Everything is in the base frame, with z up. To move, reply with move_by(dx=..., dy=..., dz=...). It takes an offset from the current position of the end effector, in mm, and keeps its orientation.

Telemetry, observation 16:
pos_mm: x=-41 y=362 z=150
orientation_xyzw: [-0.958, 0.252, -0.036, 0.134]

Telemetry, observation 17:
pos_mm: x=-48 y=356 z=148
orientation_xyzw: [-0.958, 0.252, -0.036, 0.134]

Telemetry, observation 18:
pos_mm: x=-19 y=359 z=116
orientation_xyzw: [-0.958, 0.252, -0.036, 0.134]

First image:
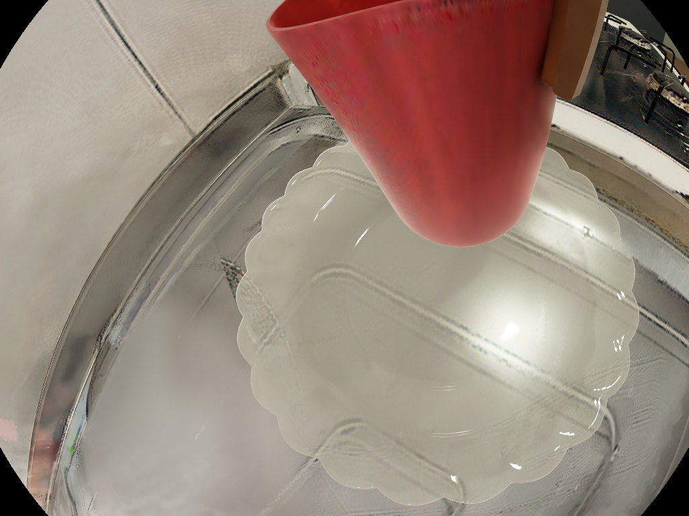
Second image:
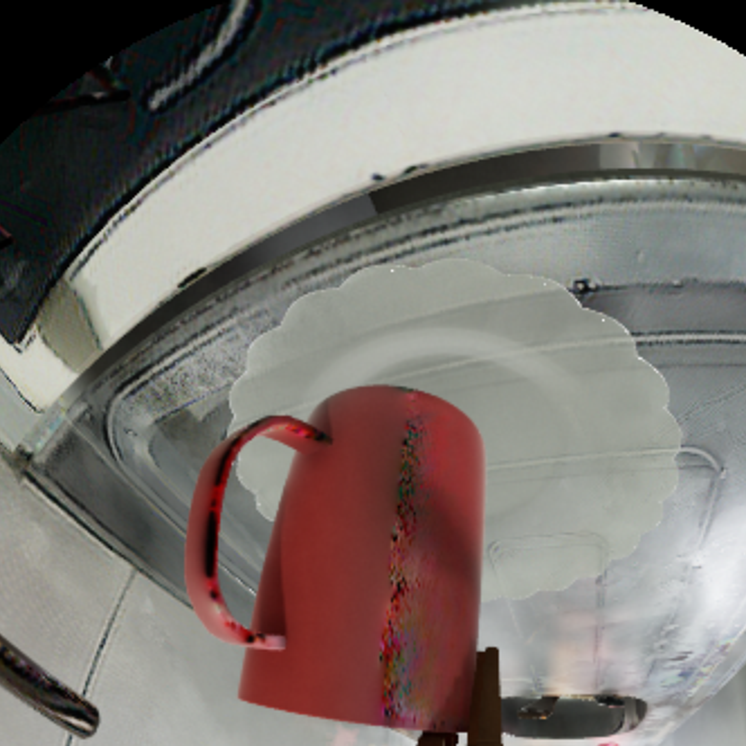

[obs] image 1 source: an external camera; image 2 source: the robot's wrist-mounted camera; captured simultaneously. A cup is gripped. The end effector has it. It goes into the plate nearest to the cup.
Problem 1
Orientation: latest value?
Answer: [-0.958, 0.252, -0.036, 0.134]

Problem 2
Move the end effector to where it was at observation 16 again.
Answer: move_by(dx=-22, dy=3, dz=34)
